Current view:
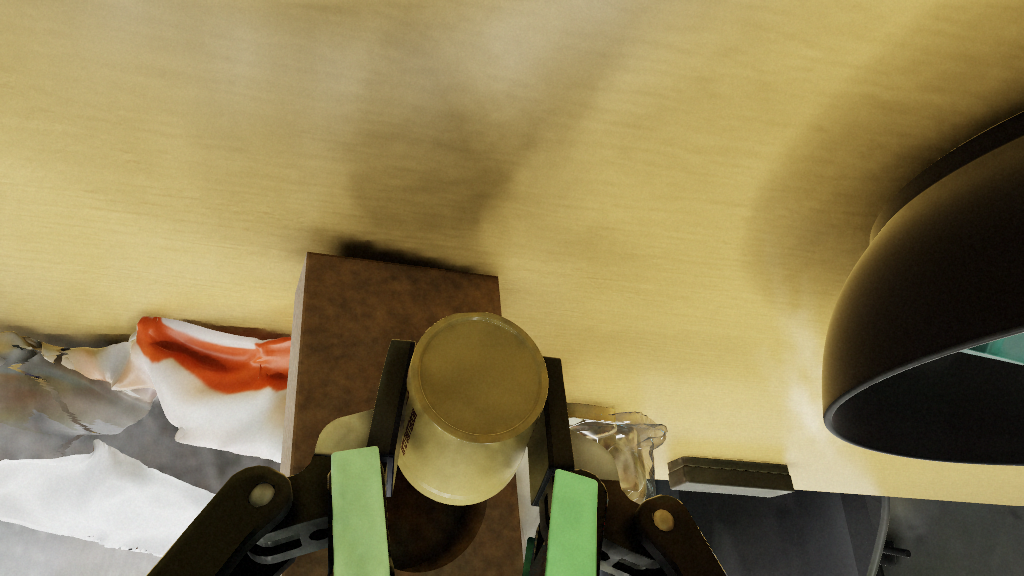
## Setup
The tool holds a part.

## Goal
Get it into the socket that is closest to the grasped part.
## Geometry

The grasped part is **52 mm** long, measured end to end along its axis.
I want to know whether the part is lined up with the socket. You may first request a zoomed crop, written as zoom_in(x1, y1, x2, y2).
zoom_in(240, 136, 680, 576)
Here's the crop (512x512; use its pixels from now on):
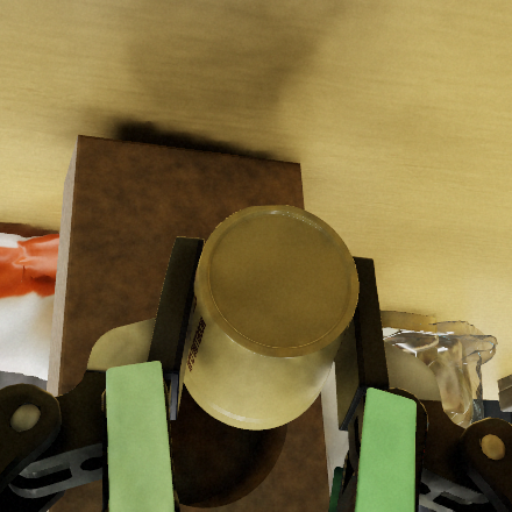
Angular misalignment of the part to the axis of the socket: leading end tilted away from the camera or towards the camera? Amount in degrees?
away, 11°
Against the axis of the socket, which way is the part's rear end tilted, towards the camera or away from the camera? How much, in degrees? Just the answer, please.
towards, 11°
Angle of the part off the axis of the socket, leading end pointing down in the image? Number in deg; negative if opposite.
13
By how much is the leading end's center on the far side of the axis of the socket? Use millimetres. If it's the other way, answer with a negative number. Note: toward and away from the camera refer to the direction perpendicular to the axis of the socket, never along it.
12.0
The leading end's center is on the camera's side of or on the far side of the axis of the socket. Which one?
far side
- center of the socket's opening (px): x=211, y=408
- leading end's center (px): x=254, y=345
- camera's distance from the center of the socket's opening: 19.6 cm
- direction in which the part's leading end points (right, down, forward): [-0.20, 0.56, 0.81]
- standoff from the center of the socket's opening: 17.4 mm
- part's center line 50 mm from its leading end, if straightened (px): x=335, y=308
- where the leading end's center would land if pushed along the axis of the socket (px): x=234, y=355
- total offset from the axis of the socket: 17.4 mm
